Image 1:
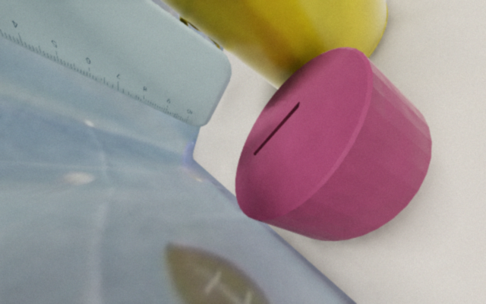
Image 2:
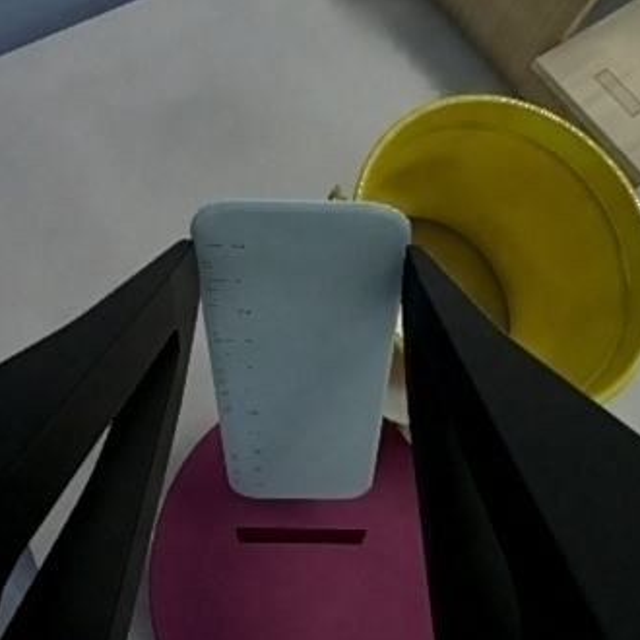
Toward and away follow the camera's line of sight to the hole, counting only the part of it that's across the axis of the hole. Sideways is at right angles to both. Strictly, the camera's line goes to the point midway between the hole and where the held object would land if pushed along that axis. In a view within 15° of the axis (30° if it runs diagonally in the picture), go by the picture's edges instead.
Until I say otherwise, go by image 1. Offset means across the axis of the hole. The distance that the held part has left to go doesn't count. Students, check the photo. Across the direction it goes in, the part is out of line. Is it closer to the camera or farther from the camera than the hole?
Closer
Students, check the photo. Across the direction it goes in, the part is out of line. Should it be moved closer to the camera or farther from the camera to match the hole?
Farther
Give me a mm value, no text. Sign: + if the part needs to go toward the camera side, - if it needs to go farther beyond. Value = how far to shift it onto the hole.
-3.0
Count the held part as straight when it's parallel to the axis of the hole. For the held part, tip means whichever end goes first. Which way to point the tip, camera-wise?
Toward the camera.
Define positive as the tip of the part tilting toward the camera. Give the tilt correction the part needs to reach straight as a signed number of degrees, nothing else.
3
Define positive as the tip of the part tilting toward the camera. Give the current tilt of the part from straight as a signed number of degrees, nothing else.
-3
